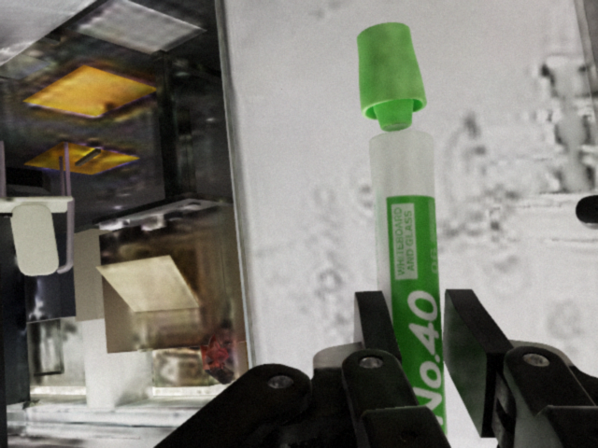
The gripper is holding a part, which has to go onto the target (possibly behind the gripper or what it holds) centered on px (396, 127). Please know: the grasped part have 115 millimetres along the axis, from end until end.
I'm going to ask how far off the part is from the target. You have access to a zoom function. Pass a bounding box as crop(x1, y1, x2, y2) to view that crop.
crop(340, 70, 500, 230)
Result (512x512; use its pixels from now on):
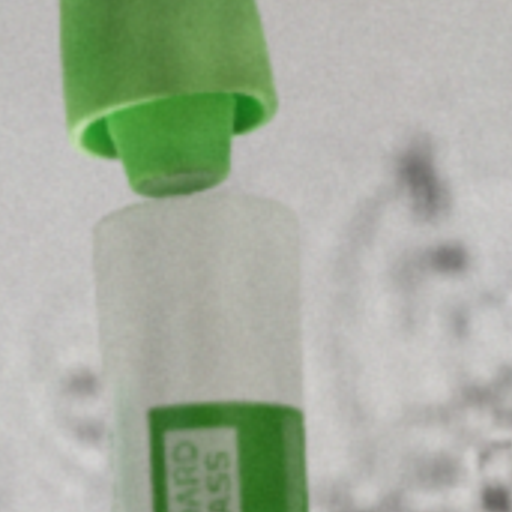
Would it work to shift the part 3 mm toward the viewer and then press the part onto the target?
No. Swing the part's back end 5 degrees to the right, pivoting on its leading end. Then make that move, and guide it straight on.
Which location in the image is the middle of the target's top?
[180, 184]
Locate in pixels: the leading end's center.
[193, 221]
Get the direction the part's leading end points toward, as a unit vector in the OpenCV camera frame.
[-0.02, -0.99, 0.15]
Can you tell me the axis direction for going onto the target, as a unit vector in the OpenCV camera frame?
[-0.11, -0.98, 0.14]
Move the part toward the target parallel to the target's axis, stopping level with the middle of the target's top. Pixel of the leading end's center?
[189, 191]
